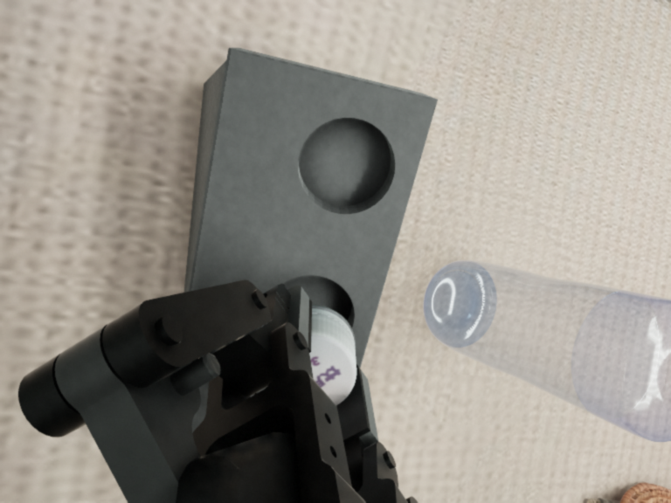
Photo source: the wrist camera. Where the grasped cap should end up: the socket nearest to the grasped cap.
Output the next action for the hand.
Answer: It's lined up and straight, so push it straight in.
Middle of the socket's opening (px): (310, 316)
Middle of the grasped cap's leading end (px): (310, 344)
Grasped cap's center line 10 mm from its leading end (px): (310, 359)
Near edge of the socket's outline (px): (309, 275)
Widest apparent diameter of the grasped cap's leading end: 89 px
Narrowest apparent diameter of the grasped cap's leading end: 78 px
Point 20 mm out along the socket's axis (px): (310, 342)
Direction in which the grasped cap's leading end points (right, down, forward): [-0.04, -0.35, 0.94]
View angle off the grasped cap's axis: 30°
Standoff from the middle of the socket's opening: 21.4 mm
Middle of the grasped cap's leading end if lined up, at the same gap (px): (310, 343)
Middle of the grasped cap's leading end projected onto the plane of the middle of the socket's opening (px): (310, 317)
